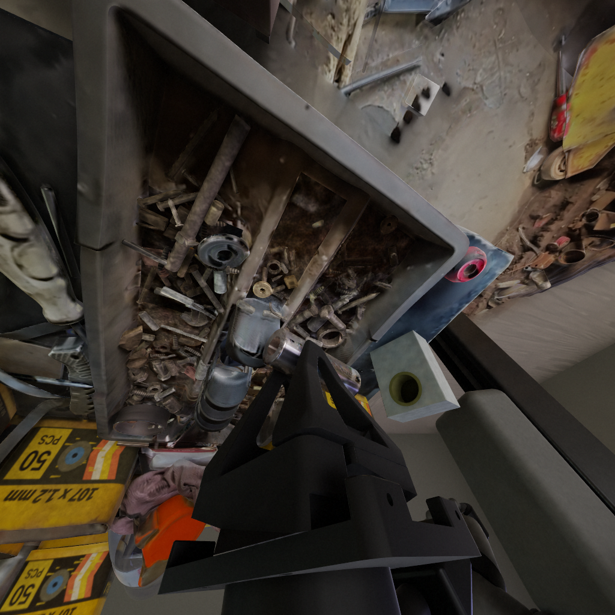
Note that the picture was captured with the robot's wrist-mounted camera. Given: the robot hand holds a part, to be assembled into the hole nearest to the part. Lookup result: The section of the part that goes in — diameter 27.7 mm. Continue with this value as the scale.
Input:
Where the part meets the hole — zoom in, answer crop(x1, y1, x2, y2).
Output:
crop(190, 260, 460, 530)
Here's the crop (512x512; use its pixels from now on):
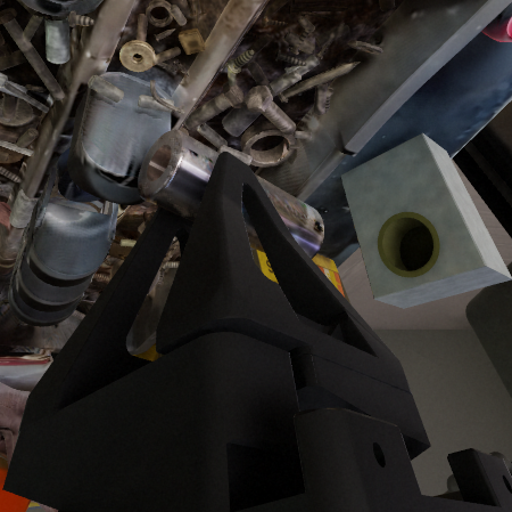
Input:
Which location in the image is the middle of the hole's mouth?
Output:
(406, 243)
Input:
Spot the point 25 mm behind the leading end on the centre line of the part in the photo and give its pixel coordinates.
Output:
(264, 217)
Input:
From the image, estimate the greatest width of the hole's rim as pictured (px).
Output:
54
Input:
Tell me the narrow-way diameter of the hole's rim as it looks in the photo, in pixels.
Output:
50
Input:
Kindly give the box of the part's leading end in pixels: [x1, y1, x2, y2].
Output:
[278, 206, 325, 266]
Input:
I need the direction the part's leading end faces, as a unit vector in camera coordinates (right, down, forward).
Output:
[0.73, 0.49, 0.48]
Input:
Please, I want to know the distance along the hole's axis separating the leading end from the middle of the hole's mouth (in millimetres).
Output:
84.4
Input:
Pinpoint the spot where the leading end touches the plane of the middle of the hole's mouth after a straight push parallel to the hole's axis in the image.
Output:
(397, 272)
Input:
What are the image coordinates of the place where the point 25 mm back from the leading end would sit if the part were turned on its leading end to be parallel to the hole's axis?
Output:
(262, 220)
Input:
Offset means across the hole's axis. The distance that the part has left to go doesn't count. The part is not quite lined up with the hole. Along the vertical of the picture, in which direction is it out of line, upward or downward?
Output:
Downward
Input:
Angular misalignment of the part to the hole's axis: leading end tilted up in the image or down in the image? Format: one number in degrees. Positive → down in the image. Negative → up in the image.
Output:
3.2
